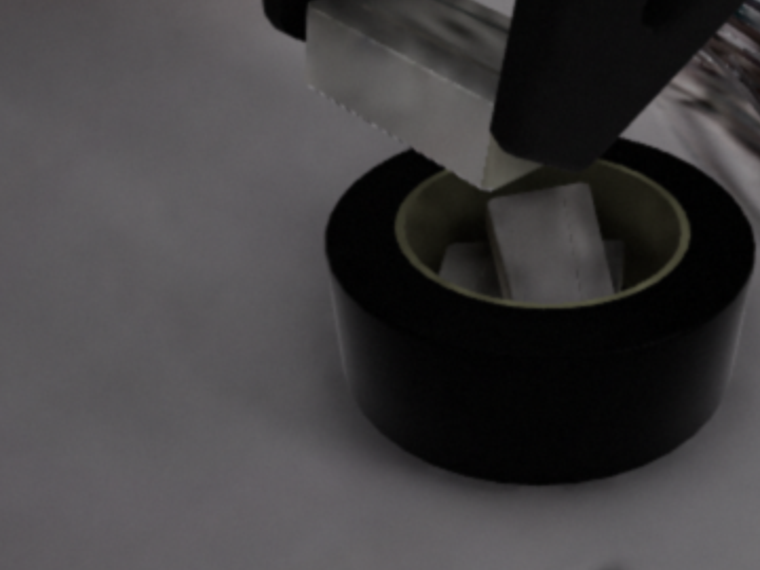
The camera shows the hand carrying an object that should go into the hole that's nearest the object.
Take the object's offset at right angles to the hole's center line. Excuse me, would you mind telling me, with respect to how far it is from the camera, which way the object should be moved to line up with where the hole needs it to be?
Farther from the camera
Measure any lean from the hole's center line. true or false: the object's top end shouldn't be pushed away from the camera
true
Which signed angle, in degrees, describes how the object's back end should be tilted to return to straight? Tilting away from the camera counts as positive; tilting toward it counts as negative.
-2°
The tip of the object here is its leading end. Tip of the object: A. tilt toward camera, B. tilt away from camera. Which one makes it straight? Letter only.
B
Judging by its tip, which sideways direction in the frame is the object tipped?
Left
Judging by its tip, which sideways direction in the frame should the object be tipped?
Right
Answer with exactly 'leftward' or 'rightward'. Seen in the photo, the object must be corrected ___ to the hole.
rightward
